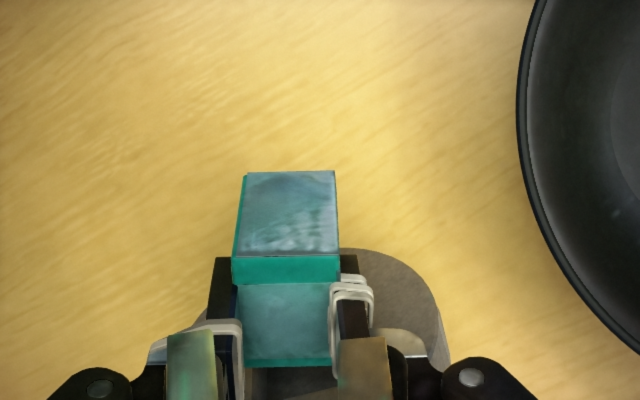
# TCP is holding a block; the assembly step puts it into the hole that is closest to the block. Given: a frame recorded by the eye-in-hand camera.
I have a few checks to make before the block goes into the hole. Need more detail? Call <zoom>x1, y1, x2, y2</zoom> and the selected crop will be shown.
<zoom>170, 90, 480, 400</zoom>
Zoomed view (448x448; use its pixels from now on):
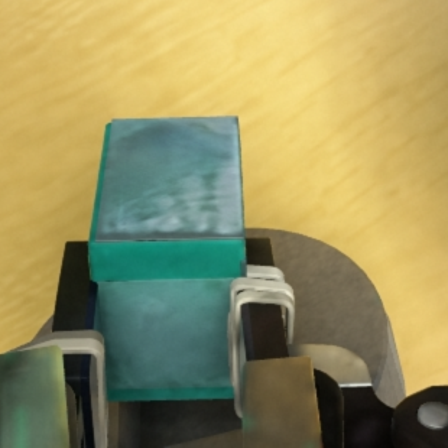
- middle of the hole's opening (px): (189, 357)
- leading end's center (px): (178, 330)
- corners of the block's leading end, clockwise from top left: (119, 269), (242, 266), (248, 401), (104, 405)
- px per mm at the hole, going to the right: 5.0
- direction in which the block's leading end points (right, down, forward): [0.03, 0.84, 0.54]
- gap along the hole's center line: 7.7 mm
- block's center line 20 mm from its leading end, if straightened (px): (146, 256)
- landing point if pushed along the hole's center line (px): (190, 357)
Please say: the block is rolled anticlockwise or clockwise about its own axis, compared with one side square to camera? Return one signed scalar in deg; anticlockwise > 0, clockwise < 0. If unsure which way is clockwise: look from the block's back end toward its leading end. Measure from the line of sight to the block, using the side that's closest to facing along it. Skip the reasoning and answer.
-3
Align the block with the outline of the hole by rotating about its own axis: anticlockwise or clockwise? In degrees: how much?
2° anticlockwise
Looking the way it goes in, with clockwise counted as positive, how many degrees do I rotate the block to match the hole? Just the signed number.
-2
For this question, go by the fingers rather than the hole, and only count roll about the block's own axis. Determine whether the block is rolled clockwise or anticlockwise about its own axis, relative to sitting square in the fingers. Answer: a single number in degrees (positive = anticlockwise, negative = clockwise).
-1
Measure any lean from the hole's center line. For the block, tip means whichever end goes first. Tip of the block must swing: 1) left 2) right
2
